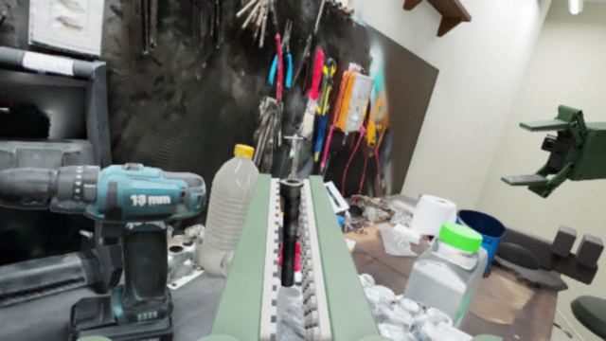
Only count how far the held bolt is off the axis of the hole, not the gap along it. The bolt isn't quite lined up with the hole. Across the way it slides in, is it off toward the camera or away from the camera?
away
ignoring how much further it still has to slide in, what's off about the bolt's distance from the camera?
it's too far
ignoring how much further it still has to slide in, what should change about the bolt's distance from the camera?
make it closer
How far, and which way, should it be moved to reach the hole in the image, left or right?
3 mm right
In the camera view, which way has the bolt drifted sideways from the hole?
To the left
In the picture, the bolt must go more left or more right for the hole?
More right
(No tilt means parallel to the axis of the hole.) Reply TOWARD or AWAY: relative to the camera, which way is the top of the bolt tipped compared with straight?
TOWARD
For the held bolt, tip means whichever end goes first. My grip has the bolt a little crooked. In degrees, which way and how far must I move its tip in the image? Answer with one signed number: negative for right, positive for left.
8°
